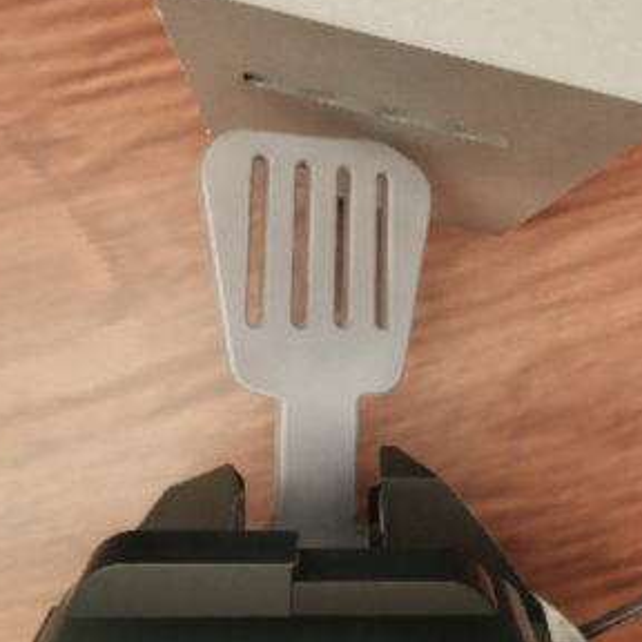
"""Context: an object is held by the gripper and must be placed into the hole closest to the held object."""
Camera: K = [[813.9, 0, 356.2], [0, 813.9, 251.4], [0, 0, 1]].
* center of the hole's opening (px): [378, 111]
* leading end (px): [322, 133]
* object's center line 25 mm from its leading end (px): [318, 293]
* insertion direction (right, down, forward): [0.23, -0.96, 0.15]
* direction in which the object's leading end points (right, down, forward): [0.02, -0.99, 0.13]
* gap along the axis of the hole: 3 mm
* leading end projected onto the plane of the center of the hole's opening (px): [326, 116]
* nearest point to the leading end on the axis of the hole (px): [374, 129]

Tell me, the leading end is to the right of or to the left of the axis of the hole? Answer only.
left

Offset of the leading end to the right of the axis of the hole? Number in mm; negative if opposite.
-7

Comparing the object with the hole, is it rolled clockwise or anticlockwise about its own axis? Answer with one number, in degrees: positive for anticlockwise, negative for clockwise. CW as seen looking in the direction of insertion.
-24

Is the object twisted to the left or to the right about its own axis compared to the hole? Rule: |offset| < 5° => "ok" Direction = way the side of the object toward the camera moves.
right

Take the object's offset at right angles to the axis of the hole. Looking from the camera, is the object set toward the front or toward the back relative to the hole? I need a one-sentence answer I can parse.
It is set toward the back.

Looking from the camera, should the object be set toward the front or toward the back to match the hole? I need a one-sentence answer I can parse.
It should be set toward the front.

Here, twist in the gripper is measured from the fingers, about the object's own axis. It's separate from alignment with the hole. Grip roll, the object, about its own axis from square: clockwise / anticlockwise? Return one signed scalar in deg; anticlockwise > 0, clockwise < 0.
-25
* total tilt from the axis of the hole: 12°
